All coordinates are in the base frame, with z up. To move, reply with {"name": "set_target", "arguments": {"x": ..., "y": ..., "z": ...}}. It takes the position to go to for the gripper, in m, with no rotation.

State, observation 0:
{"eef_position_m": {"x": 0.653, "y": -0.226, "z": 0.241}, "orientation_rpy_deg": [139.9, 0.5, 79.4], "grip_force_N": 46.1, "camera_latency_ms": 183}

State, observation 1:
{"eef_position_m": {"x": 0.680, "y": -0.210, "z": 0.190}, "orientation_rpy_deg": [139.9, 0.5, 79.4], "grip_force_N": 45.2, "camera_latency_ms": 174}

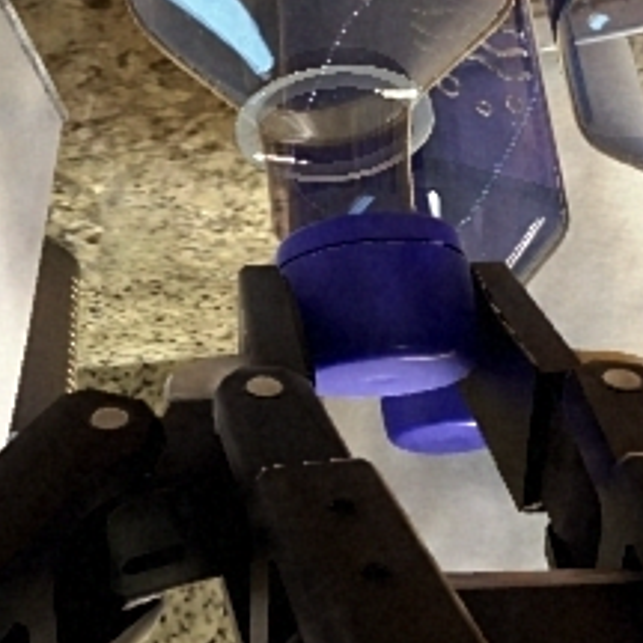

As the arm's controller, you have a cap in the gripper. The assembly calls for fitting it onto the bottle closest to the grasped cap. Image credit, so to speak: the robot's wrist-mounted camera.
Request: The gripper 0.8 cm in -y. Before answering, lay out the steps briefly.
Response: Now at {"x": 0.680, "y": -0.210, "z": 0.190}
Move by {"x": 0.000, "y": -0.008, "z": 0.000}
x: 0.680 + 0.000 = 0.680
y: -0.210 - 0.008 = -0.218
z: 0.190 + 0.000 = 0.190
Answer: {"name": "set_target", "arguments": {"x": 0.680, "y": -0.218, "z": 0.190}}

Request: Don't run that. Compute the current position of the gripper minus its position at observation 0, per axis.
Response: {"x": 0.027, "y": 0.016, "z": -0.051}

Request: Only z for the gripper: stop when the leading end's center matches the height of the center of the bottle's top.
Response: {"name": "set_target", "arguments": {"x": 0.680, "y": -0.210, "z": 0.186}}
